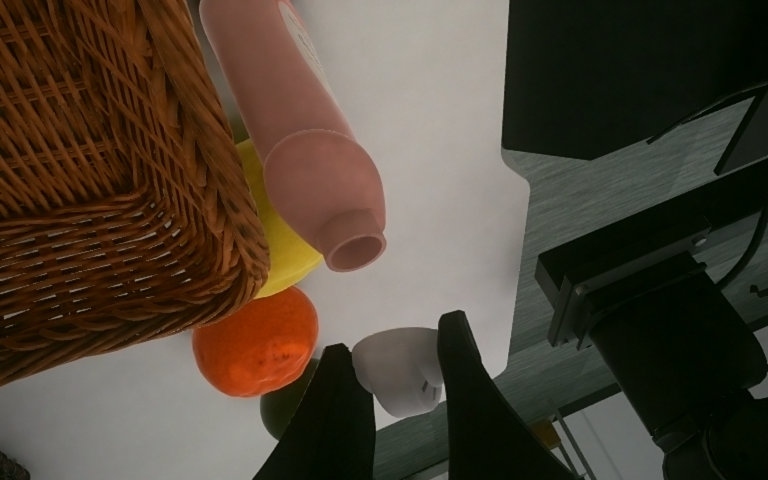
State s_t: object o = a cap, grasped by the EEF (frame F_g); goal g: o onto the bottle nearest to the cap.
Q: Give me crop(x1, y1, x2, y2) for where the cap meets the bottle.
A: crop(260, 230, 510, 480)
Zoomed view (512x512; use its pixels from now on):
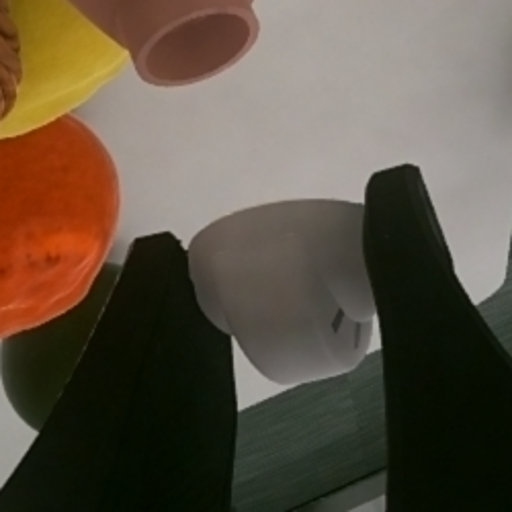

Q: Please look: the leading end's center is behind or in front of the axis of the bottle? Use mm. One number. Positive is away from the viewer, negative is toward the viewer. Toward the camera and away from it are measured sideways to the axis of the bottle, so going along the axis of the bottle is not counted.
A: 7.9

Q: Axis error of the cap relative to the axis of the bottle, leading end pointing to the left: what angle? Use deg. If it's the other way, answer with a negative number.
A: -16

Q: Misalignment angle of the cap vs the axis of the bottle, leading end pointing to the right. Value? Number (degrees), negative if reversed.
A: 16
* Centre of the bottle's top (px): x=198, y=47
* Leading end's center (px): x=289, y=236
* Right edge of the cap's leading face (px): x=391, y=219
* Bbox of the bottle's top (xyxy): [136, 5, 259, 87]
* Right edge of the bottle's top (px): x=259, y=21
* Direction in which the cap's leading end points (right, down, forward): [-0.10, -0.85, 0.52]
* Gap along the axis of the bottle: 28.8 mm
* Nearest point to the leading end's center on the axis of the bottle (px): x=274, y=219
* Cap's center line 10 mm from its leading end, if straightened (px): x=318, y=301
